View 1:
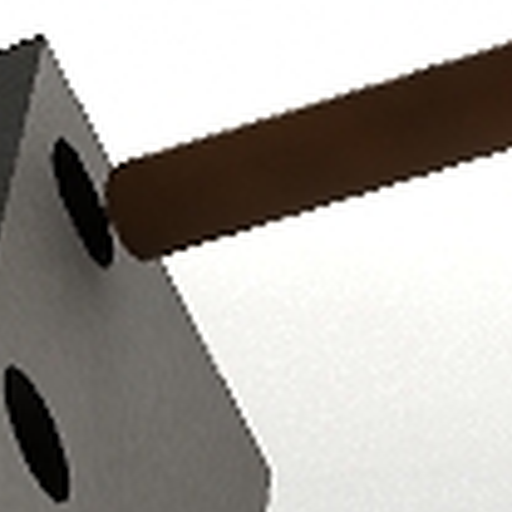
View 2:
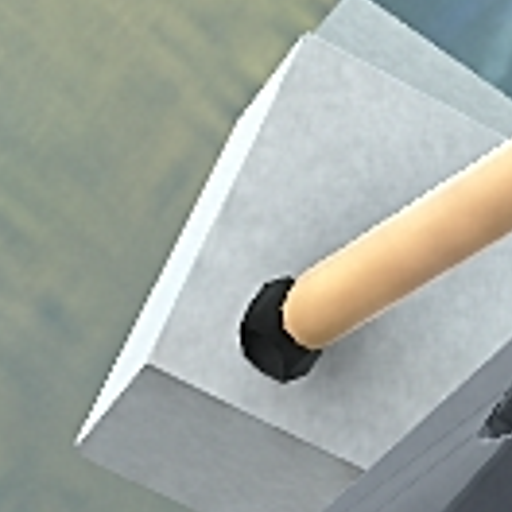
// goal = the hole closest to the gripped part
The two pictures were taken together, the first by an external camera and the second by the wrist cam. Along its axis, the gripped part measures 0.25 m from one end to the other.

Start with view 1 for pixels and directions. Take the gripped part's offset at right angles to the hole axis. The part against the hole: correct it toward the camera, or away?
away

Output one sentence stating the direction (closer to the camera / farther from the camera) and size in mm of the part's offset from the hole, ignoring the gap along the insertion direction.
The part is 0.8 mm closer to the camera.

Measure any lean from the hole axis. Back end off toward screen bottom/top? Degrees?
Toward screen bottom, 4°

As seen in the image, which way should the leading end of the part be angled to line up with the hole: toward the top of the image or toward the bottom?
bottom

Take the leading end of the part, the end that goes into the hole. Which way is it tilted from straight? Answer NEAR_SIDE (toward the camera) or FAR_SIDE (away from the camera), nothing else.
FAR_SIDE

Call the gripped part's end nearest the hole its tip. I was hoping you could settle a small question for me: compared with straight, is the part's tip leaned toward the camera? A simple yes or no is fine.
No

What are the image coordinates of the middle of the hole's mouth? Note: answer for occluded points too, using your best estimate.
(83, 203)

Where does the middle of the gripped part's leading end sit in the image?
(122, 215)

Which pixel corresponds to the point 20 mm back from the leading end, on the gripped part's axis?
(375, 136)

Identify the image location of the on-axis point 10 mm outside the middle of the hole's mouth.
(211, 153)

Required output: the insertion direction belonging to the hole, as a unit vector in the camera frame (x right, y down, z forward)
[-0.92, 0.34, 0.18]

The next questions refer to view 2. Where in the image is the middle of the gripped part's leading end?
(310, 312)

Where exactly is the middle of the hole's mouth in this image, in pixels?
(285, 328)

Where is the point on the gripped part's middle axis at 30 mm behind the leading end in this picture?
(461, 217)

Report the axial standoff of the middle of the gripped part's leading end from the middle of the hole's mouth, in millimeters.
2.5 mm

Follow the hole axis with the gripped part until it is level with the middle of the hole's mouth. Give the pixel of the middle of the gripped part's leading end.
(302, 321)

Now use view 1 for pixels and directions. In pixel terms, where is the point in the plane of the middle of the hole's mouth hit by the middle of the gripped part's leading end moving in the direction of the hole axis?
(89, 227)

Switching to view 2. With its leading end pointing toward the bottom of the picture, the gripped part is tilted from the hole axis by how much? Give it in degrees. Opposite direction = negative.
-1
